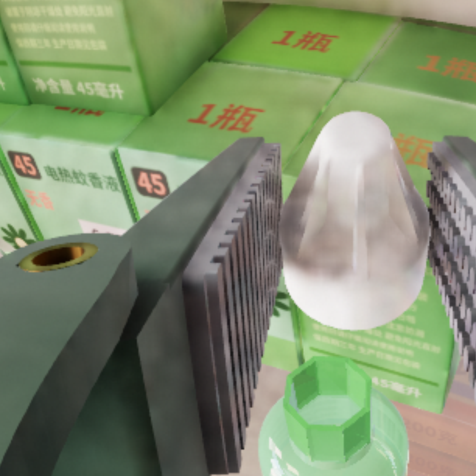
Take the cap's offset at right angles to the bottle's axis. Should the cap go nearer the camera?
Yes
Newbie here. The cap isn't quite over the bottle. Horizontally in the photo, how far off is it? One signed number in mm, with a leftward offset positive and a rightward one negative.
-7.2 mm
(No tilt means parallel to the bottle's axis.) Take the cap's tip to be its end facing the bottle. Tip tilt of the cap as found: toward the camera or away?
As found, the tip is tilted 13° away from the camera.
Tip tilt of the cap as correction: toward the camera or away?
As correction, the tip should be tilted 13° toward the camera.
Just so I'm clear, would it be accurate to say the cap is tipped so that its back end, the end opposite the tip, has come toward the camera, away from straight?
Yes
